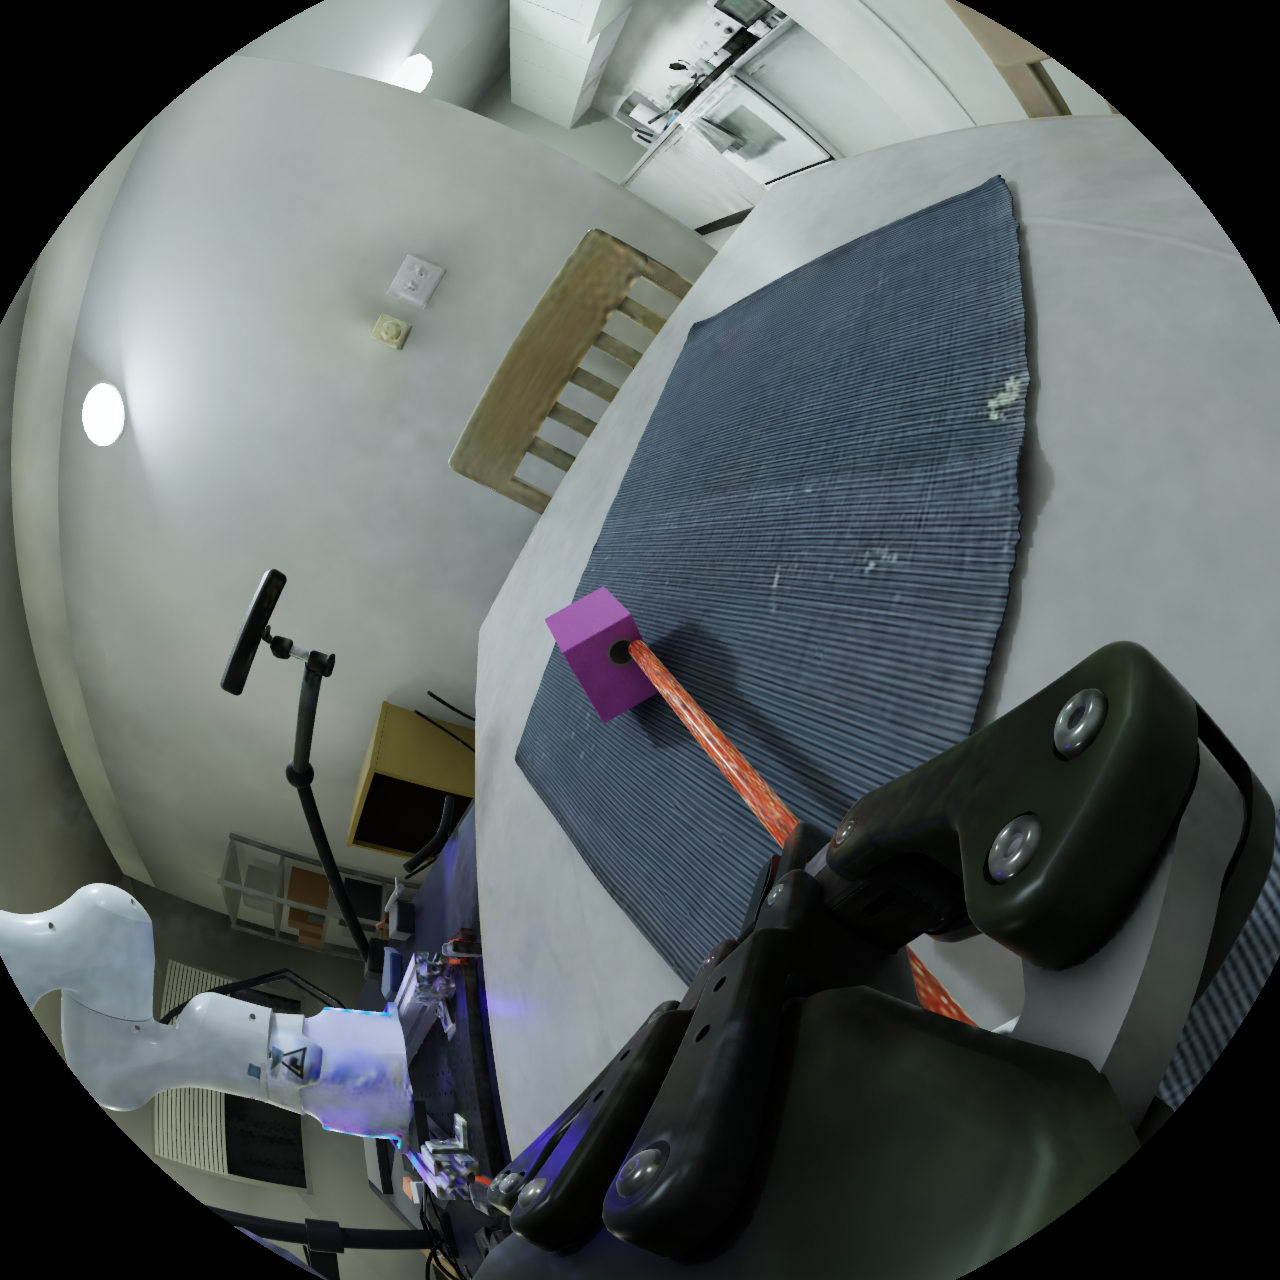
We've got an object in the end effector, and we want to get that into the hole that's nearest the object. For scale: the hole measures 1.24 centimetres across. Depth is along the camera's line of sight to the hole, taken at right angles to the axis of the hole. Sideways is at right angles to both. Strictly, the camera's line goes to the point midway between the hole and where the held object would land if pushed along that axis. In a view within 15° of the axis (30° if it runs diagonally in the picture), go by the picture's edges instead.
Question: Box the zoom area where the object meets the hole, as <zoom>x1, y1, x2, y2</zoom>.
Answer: <zoom>580, 600, 680, 700</zoom>
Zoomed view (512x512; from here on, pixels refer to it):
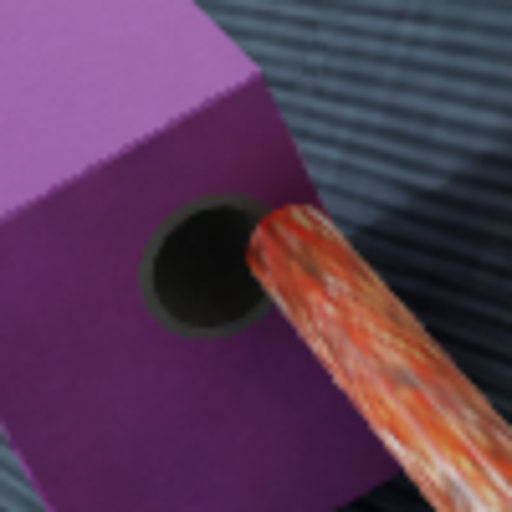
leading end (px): (289, 245)
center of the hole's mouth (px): (215, 267)
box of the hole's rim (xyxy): [152, 206, 278, 327]
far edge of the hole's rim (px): (252, 310)
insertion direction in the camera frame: [-0.35, -0.38, 0.85]
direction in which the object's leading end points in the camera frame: [-0.34, -0.39, 0.86]
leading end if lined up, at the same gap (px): (223, 276)
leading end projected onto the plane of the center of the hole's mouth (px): (282, 237)
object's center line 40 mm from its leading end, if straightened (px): (464, 444)
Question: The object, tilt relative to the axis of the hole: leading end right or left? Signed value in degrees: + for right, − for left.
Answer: 1
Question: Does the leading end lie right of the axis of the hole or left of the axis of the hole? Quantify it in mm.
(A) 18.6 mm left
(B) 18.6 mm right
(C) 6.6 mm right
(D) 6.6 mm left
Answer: C
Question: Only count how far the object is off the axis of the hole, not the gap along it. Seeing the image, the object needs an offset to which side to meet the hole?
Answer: The left
